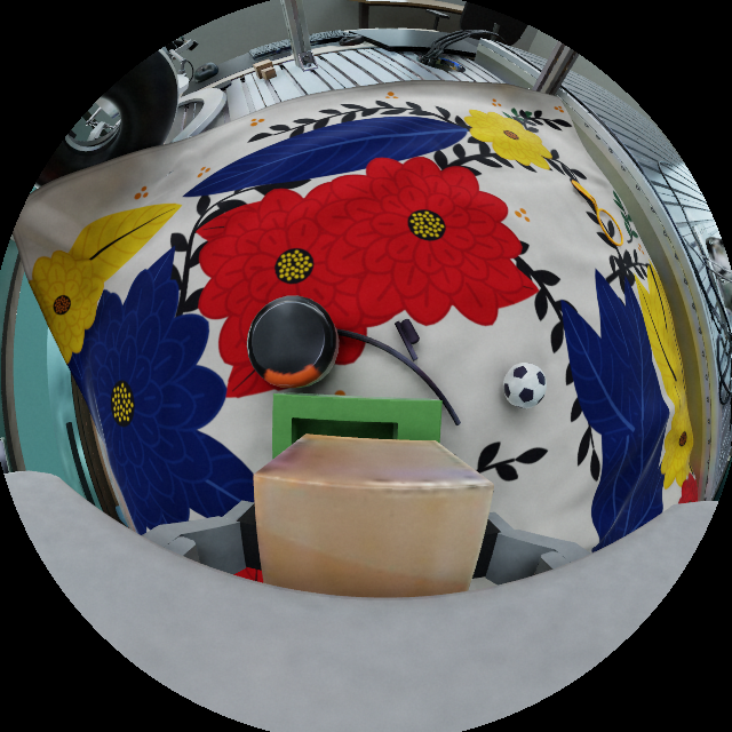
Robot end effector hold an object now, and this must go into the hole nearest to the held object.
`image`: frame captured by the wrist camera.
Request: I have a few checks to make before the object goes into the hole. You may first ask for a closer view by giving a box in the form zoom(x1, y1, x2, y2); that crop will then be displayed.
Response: zoom(240, 400, 510, 670)
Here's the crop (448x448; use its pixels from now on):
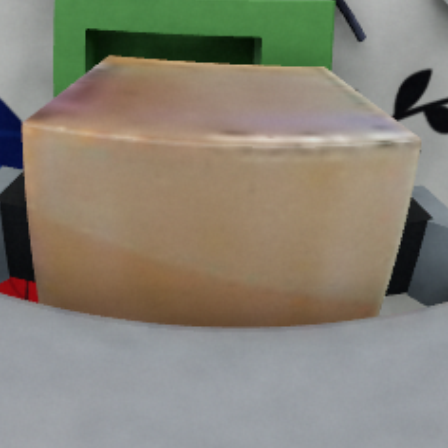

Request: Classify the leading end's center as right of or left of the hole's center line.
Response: Right

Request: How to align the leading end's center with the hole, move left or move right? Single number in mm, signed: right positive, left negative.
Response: -14

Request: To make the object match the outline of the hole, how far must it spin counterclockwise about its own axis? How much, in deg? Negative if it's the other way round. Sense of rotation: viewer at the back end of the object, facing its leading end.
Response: 1

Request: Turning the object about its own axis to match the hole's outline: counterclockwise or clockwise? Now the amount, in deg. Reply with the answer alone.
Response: Counterclockwise, 1 deg
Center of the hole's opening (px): (170, 119)
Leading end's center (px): (210, 164)
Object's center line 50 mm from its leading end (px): (212, 275)
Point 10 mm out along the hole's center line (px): (167, 128)
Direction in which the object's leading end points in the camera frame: [0.00, 0.08, 1.00]
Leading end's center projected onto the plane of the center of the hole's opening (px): (209, 122)
